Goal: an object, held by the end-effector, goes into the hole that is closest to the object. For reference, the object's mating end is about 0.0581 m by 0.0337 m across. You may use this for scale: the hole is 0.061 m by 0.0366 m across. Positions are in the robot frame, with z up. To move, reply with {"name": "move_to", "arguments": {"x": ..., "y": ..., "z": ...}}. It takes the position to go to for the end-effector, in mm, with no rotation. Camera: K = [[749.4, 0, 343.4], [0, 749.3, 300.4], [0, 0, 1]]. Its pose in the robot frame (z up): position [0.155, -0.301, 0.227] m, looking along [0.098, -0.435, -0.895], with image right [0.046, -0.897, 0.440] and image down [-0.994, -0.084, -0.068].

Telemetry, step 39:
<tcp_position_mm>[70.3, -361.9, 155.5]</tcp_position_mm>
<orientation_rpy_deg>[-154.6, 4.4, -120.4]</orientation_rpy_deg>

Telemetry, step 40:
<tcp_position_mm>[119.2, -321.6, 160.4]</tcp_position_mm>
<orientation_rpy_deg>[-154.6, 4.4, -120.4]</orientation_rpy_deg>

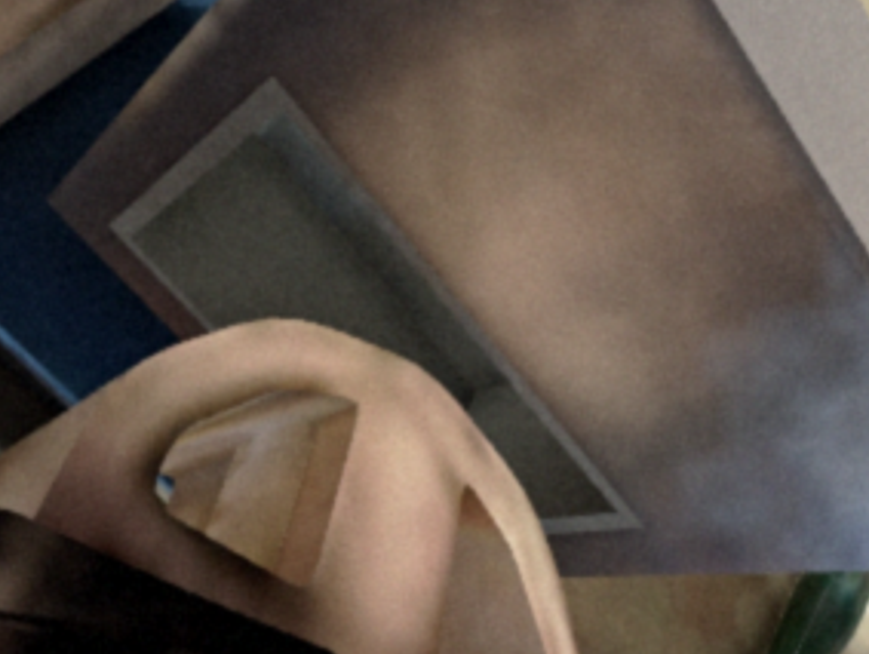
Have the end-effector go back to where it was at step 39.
{"name": "move_to", "arguments": {"x": 70.3, "y": -361.9, "z": 155.5}}

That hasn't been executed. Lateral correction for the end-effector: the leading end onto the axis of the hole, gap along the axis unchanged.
{"name": "move_to", "arguments": {"x": 118.8, "y": -321.8, "z": 160.0}}
